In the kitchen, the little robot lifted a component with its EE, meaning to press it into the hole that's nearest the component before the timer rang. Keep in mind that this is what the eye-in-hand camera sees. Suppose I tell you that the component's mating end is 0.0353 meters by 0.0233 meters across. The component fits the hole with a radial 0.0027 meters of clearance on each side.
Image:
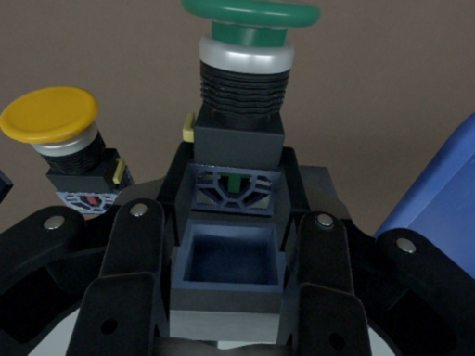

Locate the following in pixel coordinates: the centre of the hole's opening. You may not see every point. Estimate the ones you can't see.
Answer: [232, 252]

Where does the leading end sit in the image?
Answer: [232, 199]

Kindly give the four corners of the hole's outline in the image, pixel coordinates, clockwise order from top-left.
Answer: [192, 224], [272, 228], [278, 285], [182, 281]

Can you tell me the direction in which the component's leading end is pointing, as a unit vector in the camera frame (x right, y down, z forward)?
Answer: [-0.08, 0.79, 0.60]

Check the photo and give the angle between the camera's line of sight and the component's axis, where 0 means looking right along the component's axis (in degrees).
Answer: 48

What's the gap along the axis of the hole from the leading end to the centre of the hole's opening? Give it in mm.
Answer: 16.9 mm

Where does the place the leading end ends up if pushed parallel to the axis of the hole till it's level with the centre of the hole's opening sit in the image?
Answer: [230, 220]

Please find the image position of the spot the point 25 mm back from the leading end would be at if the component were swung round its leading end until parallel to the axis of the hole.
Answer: [236, 157]

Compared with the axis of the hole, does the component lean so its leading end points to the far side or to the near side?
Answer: near side

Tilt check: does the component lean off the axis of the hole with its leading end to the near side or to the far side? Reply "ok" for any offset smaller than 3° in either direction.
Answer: near side

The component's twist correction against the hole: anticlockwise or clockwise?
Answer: The twist correction is anticlockwise.

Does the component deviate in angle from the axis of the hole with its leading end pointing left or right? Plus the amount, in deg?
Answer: 0°

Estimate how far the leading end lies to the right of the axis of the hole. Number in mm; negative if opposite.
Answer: -2.4

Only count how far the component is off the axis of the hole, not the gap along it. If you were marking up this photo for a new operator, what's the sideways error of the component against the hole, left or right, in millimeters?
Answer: Left, 2.4 mm

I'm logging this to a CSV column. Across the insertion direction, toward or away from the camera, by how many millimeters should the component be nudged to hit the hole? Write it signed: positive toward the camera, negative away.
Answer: 17.7

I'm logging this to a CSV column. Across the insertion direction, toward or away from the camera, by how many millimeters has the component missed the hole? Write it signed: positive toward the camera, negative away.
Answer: -17.7

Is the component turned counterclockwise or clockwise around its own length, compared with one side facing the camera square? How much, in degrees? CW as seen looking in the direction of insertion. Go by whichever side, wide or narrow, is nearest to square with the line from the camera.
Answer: 1° counterclockwise
